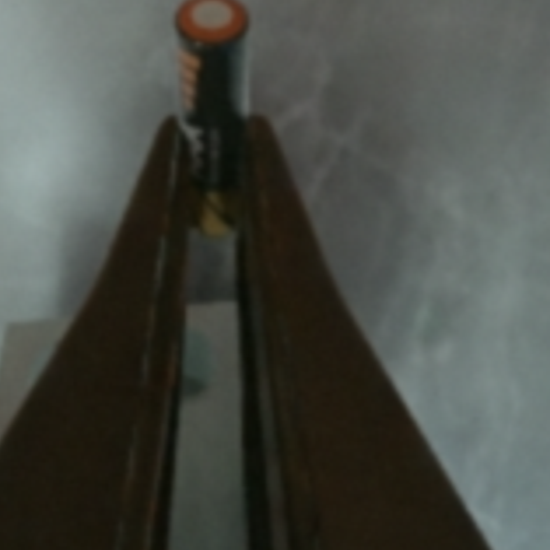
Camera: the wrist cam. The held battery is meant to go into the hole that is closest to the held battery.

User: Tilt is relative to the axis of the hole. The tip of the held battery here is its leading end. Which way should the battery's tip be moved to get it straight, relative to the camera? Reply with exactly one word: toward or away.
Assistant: toward

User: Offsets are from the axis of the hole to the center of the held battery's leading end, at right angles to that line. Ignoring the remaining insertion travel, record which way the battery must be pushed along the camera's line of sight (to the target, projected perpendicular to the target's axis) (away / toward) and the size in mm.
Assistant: Toward, 5.4 mm

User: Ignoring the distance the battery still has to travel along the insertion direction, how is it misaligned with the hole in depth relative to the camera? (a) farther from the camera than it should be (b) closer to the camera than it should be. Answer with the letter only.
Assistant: a

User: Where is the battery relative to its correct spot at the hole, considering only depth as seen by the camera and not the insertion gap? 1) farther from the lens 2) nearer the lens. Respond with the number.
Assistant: 1

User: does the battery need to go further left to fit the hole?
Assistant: yes

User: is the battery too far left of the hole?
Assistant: no
